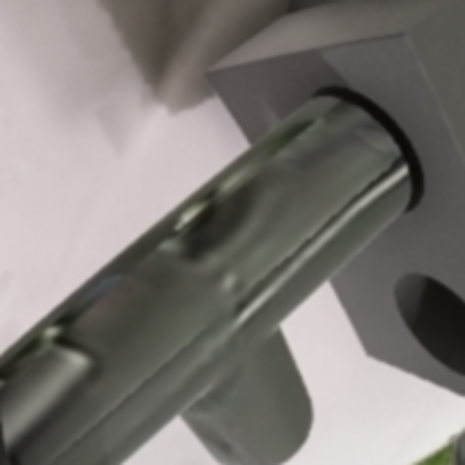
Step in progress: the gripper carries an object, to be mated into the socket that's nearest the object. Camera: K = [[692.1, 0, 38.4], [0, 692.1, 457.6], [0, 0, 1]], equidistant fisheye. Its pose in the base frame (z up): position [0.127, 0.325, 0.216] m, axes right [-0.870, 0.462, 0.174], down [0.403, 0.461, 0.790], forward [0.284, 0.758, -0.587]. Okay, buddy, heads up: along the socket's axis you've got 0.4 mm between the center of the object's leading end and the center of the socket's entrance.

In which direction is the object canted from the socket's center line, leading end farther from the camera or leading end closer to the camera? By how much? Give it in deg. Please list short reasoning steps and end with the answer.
Leading end at [355, 156]
50 mm back along its center line: [196, 292]
If it were straight, that would be at [195, 294]
The difference has a component of 1.5 px closer to the camera
At about 1.33 px/mm, that's 1.5 / 1.33 = 1.1 mm
Its back end leans asin(1.1 / 50) = 1° that way, so its leading end points farther from the camera
=> farther, 1°
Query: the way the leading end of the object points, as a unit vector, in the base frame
[-0.93, 0.02, -0.37]
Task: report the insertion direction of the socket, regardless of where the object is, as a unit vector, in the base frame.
[-0.93, 0.00, -0.36]
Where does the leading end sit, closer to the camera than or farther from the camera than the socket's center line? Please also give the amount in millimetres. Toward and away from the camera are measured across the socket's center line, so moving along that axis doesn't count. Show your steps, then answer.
Leading end at [355, 156], socket at [363, 150]
Gap along the axis ≈ 0.4 mm
Pushed straight in, it lands at [356, 155]
Its miss has a component of 7.8 px farther from the camera
Scale that way ≈ 2.39 px/mm
Offset = 7.8 / 2.39 = 3.3 mm
=> farther, 3.3 mm
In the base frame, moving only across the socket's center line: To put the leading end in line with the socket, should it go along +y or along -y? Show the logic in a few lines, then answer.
Move down in the image ≈ 0.3 mm, along [-0.26, 0.67, 0.69]
Move farther from the camera ≈ -3.3 mm, along [0.24, 0.74, -0.63]
y: 0.3 × 0.67 + -3.3 × 0.74 = -2.2 mm
=> -y
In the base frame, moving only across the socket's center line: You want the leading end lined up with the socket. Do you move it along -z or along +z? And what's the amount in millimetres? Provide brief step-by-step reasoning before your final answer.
Move down in the image ≈ 0.3 mm, along [-0.26, 0.67, 0.69]
Move farther from the camera ≈ -3.3 mm, along [0.24, 0.74, -0.63]
z: 0.3 × 0.69 + -3.3 × -0.63 = 2.3 mm
=> +z, 2.3 mm
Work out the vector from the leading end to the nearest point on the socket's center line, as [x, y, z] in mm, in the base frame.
[-0.8, -2.2, 2.2]
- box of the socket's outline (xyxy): [306, 85, 424, 212]
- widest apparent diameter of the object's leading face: 144 px
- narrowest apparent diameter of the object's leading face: 76 px
